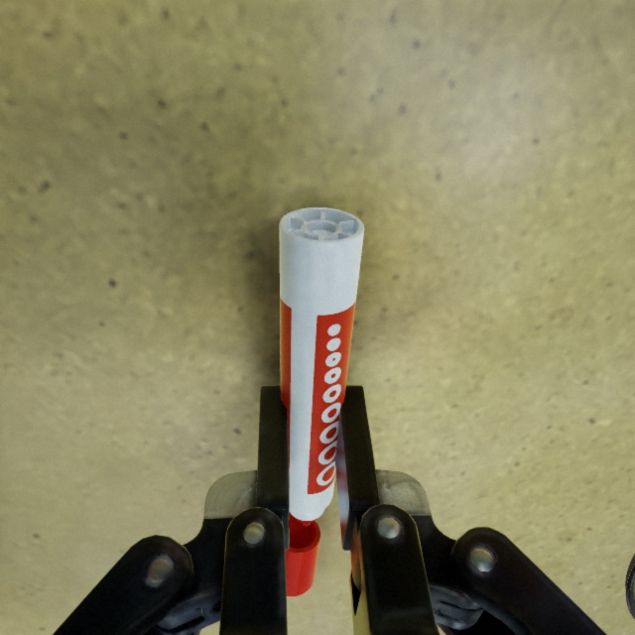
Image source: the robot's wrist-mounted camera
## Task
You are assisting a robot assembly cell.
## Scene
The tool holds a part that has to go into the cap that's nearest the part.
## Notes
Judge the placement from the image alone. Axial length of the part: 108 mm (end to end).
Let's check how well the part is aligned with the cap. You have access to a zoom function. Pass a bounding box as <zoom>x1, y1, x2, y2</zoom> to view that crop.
<zoom>220, 440, 370, 590</zoom>
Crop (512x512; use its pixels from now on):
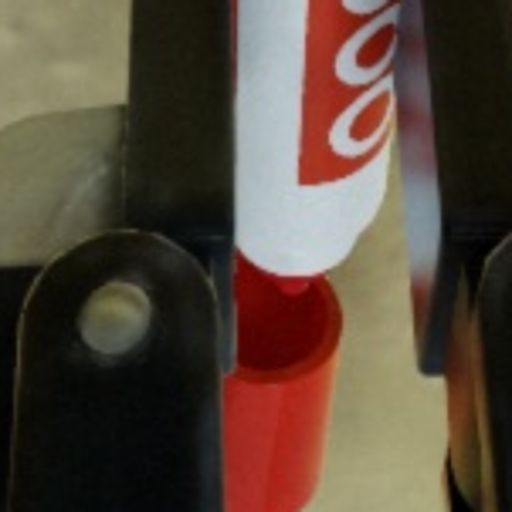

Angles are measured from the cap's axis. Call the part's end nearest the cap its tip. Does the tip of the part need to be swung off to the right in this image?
No.

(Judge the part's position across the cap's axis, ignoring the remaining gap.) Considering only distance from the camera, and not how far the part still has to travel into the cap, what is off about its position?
It is too close to the camera

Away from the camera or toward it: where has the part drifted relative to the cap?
Toward it

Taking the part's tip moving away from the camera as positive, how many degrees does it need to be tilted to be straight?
-6°
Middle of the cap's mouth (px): (262, 312)
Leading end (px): (291, 280)
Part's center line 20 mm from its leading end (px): (298, 151)
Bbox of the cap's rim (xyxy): [198, 258, 328, 369]
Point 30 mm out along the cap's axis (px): (297, 99)
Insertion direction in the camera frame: [-0.13, 0.87, 0.48]
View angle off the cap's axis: 38 deg
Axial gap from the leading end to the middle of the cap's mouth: 8.6 mm
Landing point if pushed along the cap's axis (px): (281, 337)
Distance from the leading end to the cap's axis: 3.4 mm
